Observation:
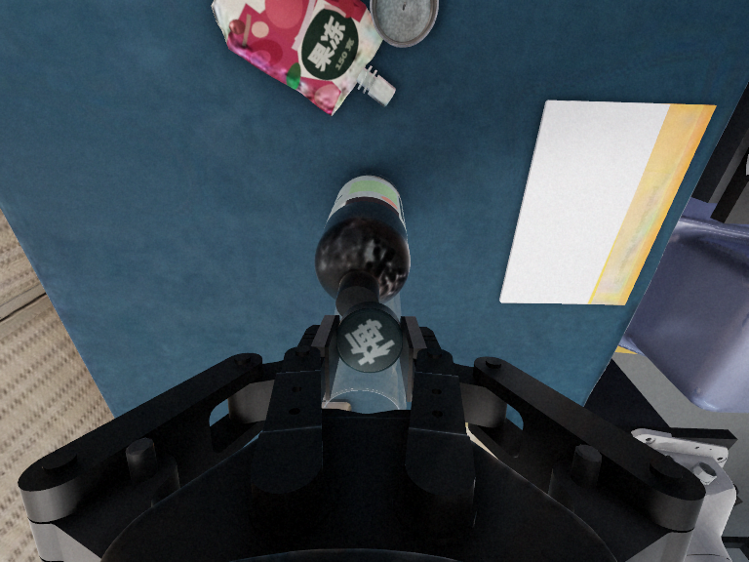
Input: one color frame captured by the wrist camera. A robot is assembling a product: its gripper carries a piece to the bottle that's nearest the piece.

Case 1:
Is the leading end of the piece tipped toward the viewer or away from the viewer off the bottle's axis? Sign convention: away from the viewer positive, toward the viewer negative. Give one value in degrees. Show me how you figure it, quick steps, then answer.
If it were straight, the piece would be seen about 39° from end-on
It's seen about 18° from end-on
Its back end leans 39 - 18 = 21° toward the viewer, so its leading end points away from the viewer
Answer: 21

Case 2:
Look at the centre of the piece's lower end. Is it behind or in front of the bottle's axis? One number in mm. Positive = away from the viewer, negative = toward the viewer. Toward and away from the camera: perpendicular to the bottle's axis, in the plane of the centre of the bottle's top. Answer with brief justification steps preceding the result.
Leading end at (369, 331), bottle at (357, 304)
Gap along the axis ≈ 27.5 mm
Pushed straight on, it lands at (371, 299)
Its miss has a component of 6.1 px toward the viewer
Scale that way ≈ 1.52 px/mm
Offset = 6.1 / 1.52 = 4.0 mm
Answer: -4.0

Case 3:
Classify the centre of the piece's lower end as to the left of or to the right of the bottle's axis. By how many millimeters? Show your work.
Leading end at (369, 331), bottle at (357, 304)
Gap along the axis ≈ 27.5 mm
Pushed straight on, it lands at (371, 299)
Its miss has a component of 13.5 px to the right
Scale that way ≈ 1.82 px/mm
Offset = 13.5 / 1.82 = 7.4 mm
Answer: 7.4 mm right

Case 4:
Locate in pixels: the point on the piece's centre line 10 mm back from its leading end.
(369, 338)

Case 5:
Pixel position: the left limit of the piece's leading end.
(338, 329)

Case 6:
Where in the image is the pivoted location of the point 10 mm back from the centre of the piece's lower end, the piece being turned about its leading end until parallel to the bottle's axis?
(369, 345)
